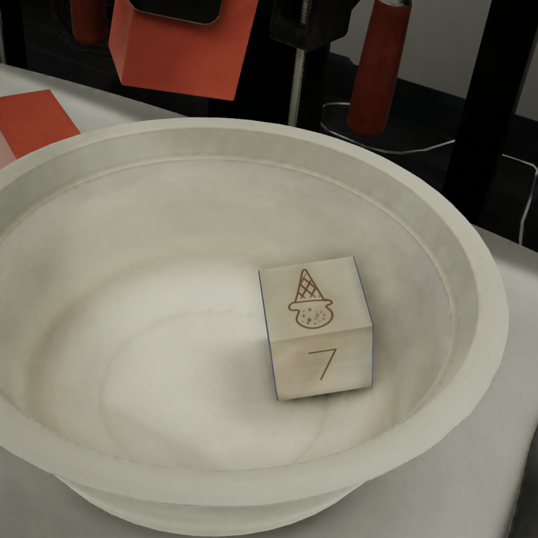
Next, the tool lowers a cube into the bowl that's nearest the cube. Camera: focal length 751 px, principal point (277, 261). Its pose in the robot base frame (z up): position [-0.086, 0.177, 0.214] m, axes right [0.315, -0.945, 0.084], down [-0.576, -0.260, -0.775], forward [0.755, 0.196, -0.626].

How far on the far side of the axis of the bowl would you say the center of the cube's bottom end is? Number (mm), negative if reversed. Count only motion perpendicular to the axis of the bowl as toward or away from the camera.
30.1

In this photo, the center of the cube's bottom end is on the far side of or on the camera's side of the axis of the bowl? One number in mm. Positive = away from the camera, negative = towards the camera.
30.1

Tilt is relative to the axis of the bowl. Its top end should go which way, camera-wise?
Toward the camera.

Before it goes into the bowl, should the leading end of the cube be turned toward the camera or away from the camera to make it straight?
away

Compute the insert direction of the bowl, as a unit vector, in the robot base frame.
[0.00, 0.00, -1.00]

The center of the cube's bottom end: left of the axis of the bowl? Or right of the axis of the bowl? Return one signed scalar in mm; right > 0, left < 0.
-15.0

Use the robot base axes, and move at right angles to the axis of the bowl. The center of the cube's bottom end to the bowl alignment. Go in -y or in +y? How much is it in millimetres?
-y, 25.4 mm

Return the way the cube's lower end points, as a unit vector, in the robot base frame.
[-0.18, 0.13, -0.98]

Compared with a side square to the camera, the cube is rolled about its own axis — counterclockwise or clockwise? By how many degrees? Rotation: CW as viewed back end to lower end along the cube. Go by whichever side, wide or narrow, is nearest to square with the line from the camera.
Counterclockwise, 14.4°

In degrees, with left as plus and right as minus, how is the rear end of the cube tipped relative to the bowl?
-10.9°

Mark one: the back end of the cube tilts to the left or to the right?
right

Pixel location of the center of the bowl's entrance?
(221, 253)

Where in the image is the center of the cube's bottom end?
(169, 73)

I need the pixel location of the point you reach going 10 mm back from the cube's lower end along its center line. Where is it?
(176, 37)

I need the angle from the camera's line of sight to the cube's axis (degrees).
71.3°

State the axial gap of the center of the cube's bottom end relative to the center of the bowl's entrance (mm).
38.1 mm

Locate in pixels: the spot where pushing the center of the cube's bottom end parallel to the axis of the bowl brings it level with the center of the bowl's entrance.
(170, 190)
